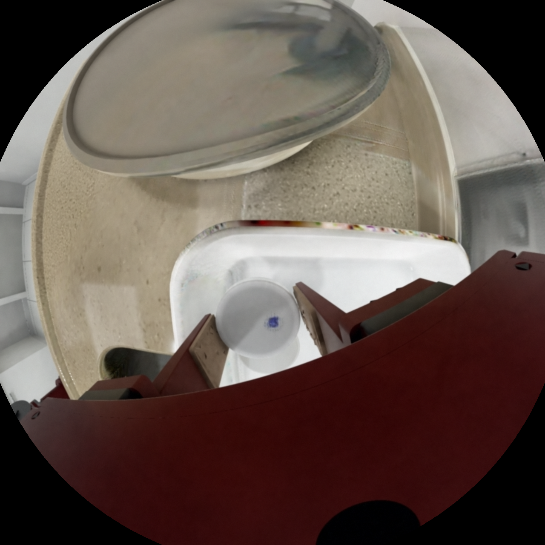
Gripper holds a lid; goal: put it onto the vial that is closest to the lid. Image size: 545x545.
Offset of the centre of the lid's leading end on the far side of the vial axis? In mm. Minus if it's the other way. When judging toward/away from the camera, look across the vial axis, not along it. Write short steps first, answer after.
Leading end at (258, 316), vial at (268, 349)
Gap along the axis ≈ 8.0 mm
Pushed straight on, it lands at (258, 311)
Its miss has a component of 37.7 px to the near side
Scale that way ≈ 1.51 px/mm
Offset = 37.7 / 1.51 = 25.0 mm
So: -25.0
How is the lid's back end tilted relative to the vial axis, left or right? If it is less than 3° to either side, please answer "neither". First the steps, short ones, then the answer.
Leading end at (258, 316)
10 mm back along its center line: (257, 323)
If it were straight, that would be at (257, 323)
The difference has a component of 0.2 px right
At about 2.03 px/mm, that's 0.2 / 2.03 = 0.1 mm
Its back end leans asin(0.1 / 10) = 1° that way, so its leading end points left
So: neither
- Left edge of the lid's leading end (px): (218, 315)
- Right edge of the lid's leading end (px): (298, 316)
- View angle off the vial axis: 30°
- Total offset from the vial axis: 25.7 mm
